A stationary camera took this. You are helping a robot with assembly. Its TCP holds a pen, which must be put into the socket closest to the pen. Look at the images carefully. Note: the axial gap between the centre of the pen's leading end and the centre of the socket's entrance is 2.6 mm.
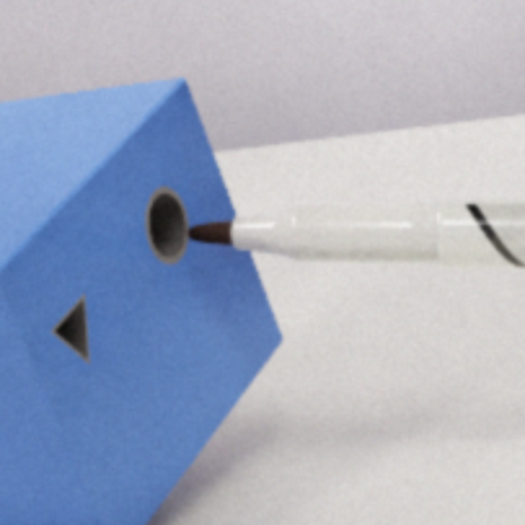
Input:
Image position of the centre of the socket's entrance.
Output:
[167, 225]

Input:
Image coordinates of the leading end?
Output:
[188, 233]

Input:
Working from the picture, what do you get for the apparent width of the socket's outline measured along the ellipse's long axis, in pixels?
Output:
65 px

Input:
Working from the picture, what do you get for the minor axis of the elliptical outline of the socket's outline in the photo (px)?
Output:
36 px

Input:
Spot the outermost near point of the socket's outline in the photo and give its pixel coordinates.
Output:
[149, 227]

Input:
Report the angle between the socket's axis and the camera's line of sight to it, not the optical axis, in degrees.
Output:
57 degrees

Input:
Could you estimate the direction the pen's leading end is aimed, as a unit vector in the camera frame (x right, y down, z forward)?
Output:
[-0.98, 0.01, 0.21]

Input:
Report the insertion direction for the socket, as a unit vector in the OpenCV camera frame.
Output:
[-0.89, 0.10, 0.45]

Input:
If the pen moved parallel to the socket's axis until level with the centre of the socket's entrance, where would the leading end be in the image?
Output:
[172, 234]

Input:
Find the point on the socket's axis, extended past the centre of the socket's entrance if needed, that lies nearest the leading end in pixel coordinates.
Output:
[183, 224]

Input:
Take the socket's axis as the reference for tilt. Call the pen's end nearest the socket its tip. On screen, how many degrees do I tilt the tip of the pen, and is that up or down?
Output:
5°, down

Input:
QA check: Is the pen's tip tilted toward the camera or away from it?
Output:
The tip is tilted 15° toward the camera.

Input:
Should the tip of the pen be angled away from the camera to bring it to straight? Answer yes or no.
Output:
yes
